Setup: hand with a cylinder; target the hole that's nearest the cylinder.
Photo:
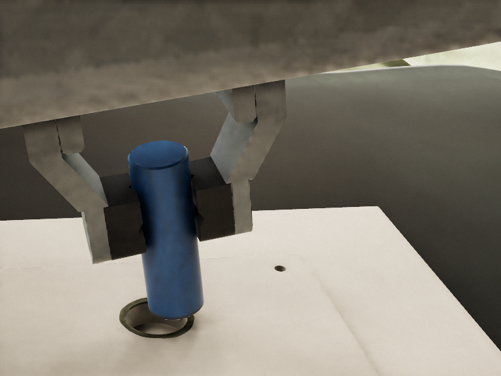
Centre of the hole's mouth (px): [156, 317]
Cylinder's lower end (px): [176, 304]
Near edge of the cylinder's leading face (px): [175, 321]
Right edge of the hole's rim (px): [187, 318]
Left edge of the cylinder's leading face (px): [148, 306]
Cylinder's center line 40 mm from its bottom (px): [161, 183]
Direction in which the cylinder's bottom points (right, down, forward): [0.06, 0.86, 0.50]
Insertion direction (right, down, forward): [-0.09, 0.90, 0.42]
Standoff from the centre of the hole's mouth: 5 mm
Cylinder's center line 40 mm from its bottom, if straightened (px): [185, 177]

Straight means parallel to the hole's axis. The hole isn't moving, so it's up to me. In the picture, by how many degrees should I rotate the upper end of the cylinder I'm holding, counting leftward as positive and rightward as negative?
-9.2°

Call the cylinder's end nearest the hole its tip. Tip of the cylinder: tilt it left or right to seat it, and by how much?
Left by 9.2°

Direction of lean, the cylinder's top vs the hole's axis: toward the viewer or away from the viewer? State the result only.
Toward

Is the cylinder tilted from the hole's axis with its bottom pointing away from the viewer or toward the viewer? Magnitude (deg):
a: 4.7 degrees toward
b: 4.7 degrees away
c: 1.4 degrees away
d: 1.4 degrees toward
b
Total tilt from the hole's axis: 10.4 degrees
